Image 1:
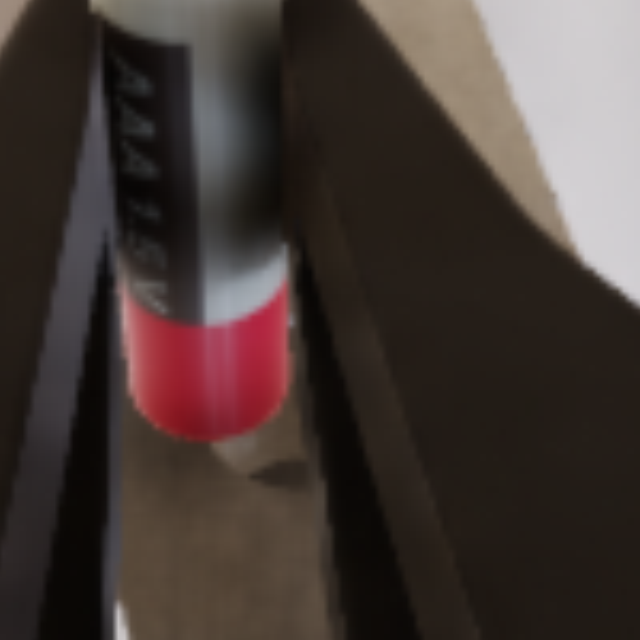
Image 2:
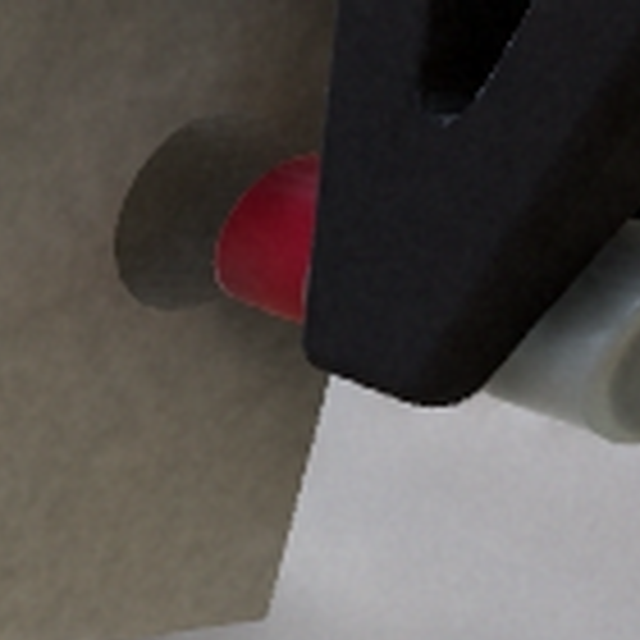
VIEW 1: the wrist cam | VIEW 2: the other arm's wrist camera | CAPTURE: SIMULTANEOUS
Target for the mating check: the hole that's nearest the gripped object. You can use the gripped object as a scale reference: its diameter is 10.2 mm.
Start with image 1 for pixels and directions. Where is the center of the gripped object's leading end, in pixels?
(210, 392)
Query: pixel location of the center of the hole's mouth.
(304, 398)
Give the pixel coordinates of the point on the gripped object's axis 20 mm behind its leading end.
(200, 207)
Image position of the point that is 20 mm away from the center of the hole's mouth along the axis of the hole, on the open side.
(303, 256)
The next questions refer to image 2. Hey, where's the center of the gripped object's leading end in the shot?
(272, 227)
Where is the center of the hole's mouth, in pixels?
(202, 213)
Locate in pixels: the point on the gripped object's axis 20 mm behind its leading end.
(428, 272)
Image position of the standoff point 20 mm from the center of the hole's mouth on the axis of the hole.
(375, 203)
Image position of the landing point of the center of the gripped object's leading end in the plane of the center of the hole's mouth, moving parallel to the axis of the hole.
(269, 227)
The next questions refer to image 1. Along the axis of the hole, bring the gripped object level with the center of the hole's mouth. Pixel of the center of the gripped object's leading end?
(210, 394)
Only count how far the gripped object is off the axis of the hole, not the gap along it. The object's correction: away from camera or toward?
Toward the camera.
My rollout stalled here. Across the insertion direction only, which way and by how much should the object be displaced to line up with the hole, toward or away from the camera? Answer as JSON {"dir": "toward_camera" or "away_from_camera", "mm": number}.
{"dir": "toward_camera", "mm": 0.8}
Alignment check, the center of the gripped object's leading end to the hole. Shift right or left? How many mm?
6.1 mm right
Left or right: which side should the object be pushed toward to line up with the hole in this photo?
right
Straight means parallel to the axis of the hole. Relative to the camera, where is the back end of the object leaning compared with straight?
Away from the camera
